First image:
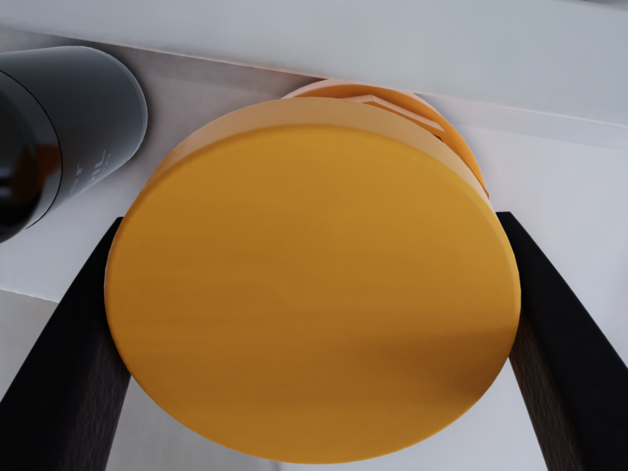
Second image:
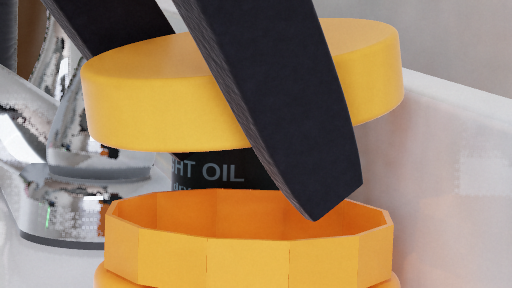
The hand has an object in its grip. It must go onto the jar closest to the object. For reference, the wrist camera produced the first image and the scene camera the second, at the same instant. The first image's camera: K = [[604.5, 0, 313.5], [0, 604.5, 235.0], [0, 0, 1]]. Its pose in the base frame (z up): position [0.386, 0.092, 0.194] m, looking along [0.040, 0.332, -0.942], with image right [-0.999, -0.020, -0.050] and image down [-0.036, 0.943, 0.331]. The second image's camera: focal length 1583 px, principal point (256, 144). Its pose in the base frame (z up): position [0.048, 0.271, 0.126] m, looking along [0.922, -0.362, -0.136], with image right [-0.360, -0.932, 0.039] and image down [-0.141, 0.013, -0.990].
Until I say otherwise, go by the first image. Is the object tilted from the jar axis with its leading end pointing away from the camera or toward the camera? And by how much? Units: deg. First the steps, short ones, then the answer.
Leading end at (313, 275)
10 mm back along its center line: (311, 305)
If it were straight, that would be at (310, 296)
The difference has a component of 8.5 px away from the camera
At about 4.88 px/mm, that's 8.5 / 4.88 = 1.7 mm
Its rear end leans asin(1.7 / 10) = 10° that way, so its leading end points toward the camera
So: 10° toward
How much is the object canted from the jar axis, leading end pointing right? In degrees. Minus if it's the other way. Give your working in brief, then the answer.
Leading end at (313, 275)
10 mm back along its center line: (311, 305)
If it were straight, that would be at (310, 296)
The difference has a component of 1.2 px right
At about 5.37 px/mm, that's 1.2 / 5.37 = 0.2 mm
Its rear end leans asin(0.2 / 10) = 1° that way, so its leading end points left
So: -1
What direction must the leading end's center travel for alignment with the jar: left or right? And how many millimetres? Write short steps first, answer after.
Leading end at (313, 275), jar at (349, 245)
Gap along the axis ≈ 21.8 mm
Pushed straight on, it lands at (318, 239)
Its miss has a component of 32.1 px left
Scale that way ≈ 4.26 px/mm
Offset = 32.1 / 4.26 = 7.5 mm
So: 7.5 mm right
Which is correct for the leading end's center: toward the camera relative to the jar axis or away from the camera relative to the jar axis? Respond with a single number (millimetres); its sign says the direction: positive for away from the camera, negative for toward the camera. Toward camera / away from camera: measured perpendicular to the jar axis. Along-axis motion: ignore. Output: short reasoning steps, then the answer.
The first image: leading end at (313, 275), jar at (349, 245)
The second image: leading end at (246, 114), jar at (249, 212)
Let g be the gap along the axis, d the offset away from the first image's camera, and s the offset to the right in the first image
s ≈ -7.5 mm
In the first image it looks 6.0 mm out along the axis: 0.35 g + 0.94 d + 0.07 s = 6.0
In the second image it looks 22.7 mm out along the axis: 0.98 g - 0.06 d - 0.17 s = 22.7
Solving: g = 21.8 mm, d = -1.2 mm
So: -1.2
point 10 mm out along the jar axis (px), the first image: (350, 260)
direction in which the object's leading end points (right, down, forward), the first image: [0.03, -0.49, 0.87]
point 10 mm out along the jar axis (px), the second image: (251, 169)
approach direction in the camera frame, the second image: [-0.04, 0.99, 0.14]
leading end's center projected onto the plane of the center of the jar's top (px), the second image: (243, 206)
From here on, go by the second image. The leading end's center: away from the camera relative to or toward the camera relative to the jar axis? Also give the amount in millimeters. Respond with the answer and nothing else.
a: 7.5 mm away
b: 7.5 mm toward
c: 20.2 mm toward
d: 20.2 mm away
a
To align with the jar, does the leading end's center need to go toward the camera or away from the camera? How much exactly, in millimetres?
7.5 mm toward
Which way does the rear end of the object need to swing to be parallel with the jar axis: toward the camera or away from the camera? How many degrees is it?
5° away
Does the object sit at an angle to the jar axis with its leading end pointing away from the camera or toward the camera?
away
